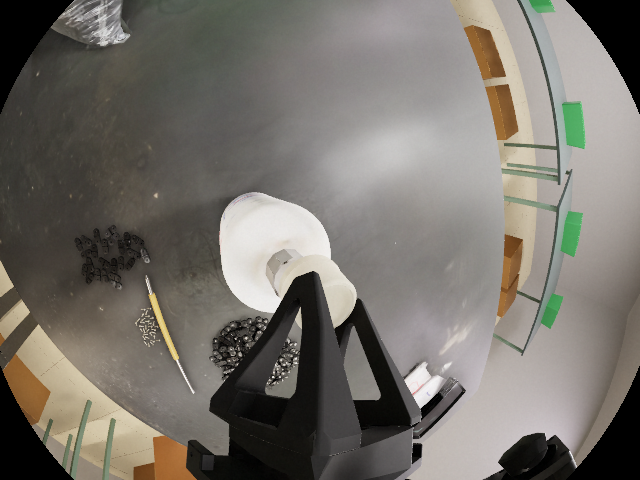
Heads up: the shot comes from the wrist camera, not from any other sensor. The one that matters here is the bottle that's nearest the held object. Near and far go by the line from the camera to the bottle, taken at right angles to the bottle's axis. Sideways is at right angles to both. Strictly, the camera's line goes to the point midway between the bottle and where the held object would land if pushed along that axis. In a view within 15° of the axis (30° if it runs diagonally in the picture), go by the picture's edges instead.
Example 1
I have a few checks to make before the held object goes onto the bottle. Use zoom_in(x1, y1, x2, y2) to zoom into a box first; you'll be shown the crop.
zoom_in(220, 200, 360, 340)
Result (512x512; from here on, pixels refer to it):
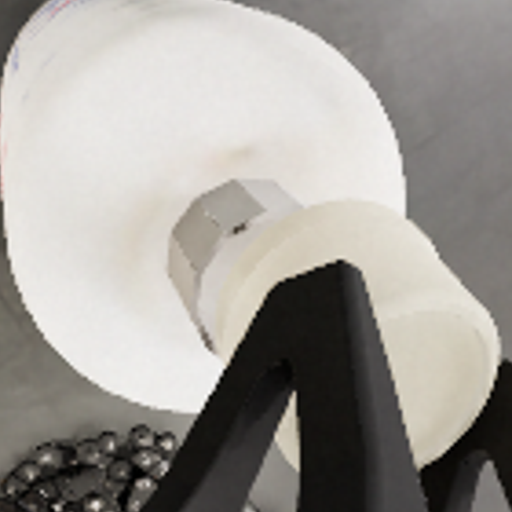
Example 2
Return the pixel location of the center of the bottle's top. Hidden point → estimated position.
(275,294)
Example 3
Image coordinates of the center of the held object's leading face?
(326,306)
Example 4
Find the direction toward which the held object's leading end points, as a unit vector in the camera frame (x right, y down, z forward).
[-0.43, -0.40, 0.81]
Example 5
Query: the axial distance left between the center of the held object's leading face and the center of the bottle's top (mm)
16.6
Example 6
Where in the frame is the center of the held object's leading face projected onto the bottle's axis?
(307,334)
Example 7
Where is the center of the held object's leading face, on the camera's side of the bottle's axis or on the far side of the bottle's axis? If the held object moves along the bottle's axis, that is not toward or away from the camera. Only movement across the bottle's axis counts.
Camera's side
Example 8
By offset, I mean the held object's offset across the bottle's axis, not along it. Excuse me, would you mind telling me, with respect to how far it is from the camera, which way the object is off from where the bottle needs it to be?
Too near the camera
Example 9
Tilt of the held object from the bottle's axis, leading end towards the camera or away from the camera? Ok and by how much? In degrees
8° towards
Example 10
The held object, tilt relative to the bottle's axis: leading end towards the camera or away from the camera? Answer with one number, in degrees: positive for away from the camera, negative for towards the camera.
-8
